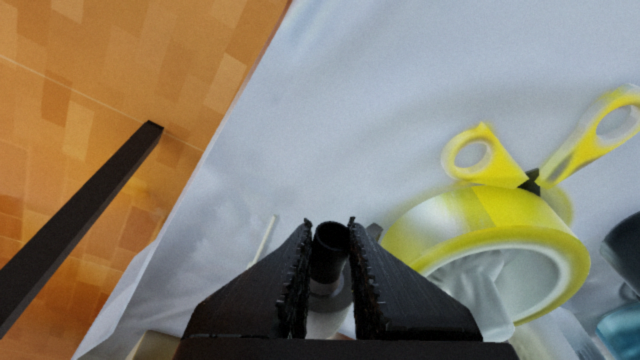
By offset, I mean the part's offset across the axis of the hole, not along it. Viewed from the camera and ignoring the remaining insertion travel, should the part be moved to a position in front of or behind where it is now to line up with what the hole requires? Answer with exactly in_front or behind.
in_front

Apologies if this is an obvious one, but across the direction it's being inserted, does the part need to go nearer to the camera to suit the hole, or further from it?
nearer
